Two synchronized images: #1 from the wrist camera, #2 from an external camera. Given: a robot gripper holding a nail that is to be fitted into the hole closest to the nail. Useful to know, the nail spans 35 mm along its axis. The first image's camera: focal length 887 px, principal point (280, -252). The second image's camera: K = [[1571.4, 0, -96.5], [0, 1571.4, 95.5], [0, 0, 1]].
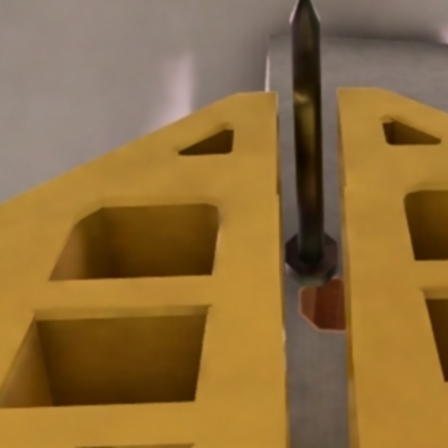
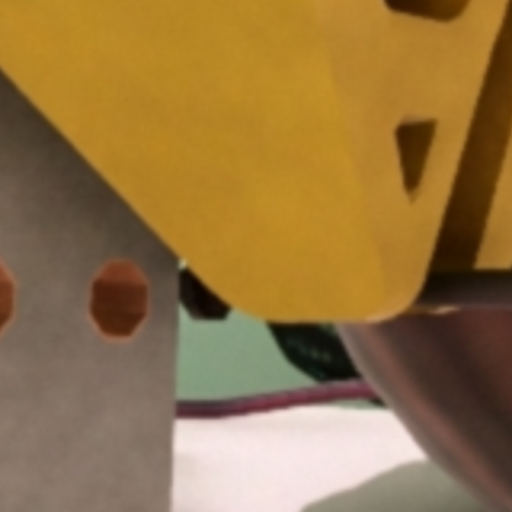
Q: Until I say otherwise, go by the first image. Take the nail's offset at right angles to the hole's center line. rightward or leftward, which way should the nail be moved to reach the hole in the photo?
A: rightward
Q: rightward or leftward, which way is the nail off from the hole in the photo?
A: leftward
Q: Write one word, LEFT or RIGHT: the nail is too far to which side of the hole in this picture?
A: LEFT
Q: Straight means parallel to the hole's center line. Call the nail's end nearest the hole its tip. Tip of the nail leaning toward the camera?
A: No
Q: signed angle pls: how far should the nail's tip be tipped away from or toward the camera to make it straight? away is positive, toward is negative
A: -5°
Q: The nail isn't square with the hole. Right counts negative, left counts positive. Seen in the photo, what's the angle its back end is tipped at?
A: 5°
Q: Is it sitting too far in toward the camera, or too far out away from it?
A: Too far in toward the camera
